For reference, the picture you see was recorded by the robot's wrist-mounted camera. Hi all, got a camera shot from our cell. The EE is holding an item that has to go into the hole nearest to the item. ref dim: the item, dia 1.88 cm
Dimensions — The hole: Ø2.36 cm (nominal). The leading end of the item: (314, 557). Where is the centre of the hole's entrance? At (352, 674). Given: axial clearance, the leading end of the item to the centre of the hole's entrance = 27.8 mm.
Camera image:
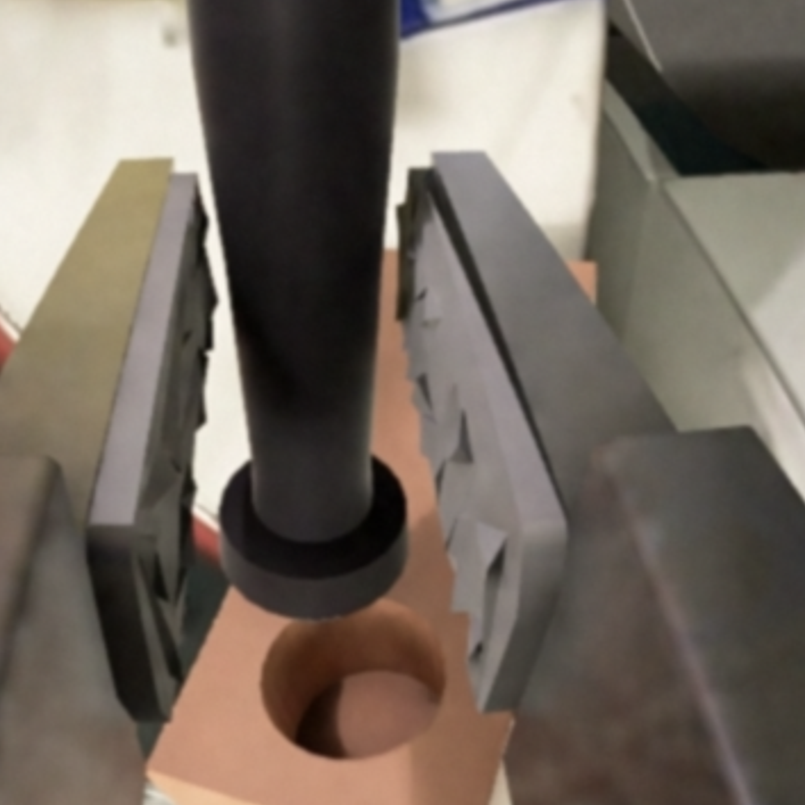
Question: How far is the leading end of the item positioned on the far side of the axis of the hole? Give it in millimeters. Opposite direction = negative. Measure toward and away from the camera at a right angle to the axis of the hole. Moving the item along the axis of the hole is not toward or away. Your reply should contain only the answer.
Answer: +0.3
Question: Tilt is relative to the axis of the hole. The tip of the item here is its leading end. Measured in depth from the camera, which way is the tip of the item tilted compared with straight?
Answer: Toward the camera
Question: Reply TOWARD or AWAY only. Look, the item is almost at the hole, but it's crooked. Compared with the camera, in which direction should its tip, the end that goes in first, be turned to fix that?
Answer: AWAY
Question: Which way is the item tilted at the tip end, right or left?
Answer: Left
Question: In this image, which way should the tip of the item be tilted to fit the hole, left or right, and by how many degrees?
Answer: Right, 9 degrees
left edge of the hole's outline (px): (261, 700)
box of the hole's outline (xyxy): [259, 596, 446, 759]
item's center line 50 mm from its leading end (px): (295, 87)
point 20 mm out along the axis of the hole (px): (328, 597)
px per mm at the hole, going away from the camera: 6.8
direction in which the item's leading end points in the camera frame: [0.04, 0.85, 0.53]
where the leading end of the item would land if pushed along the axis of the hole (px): (351, 672)
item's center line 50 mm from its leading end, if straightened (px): (185, 121)
